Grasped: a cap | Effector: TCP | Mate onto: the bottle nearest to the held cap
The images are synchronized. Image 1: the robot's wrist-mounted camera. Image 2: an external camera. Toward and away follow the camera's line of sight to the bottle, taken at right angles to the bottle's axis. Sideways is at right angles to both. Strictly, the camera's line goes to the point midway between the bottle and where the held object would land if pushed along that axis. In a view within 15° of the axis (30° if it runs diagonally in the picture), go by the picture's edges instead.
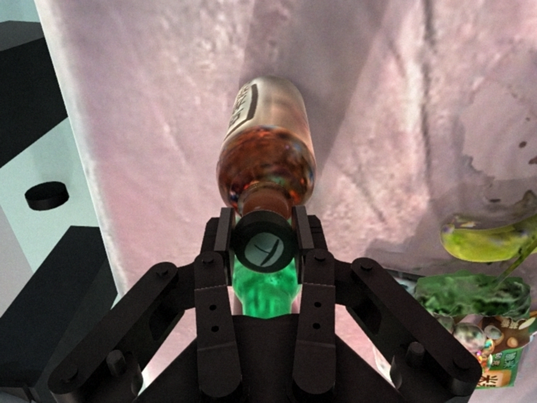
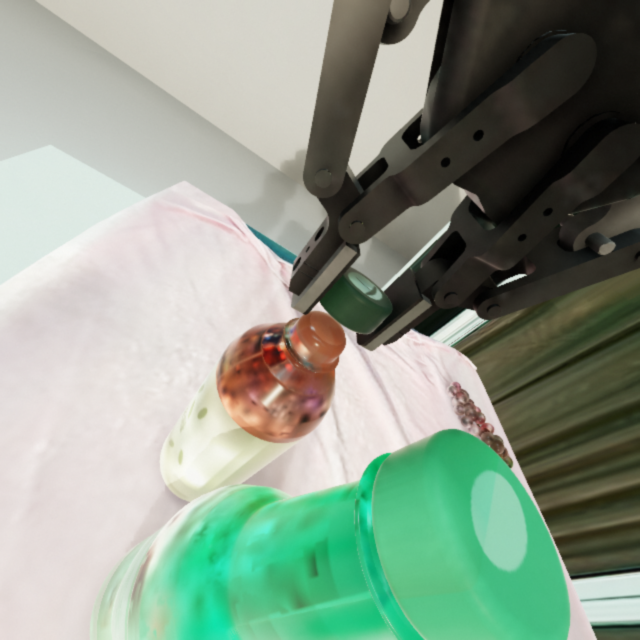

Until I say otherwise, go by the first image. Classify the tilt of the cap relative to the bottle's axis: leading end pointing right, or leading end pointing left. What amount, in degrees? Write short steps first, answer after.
Leading end at [263, 233]
10 mm back along its center line: [263, 243]
If it were straight, that would be at [263, 246]
The difference has a component of 0.3 px right
At about 2.0 px/mm, that's 0.3 / 2.0 = 0.2 mm
Its back end leans asin(0.2 / 10) = 1° that way, so its leading end points left
Answer: 1° left
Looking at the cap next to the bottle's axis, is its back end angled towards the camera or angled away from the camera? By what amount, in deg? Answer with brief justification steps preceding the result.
If it were straight, the cap would be seen about 38° from end-on
It's seen about 30° from end-on
Its back end leans 38 - 30 = 8° towards the camera, so its leading end points away from the camera
Answer: 8° towards
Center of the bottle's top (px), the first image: [264, 221]
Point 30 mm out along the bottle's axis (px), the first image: [264, 257]
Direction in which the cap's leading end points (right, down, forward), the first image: [-0.01, -0.42, 0.91]
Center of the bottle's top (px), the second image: [329, 326]
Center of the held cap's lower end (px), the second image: [342, 310]
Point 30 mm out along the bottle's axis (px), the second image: [371, 283]
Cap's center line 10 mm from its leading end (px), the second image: [357, 294]
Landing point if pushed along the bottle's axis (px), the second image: [328, 326]
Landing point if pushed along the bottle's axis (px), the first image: [264, 221]
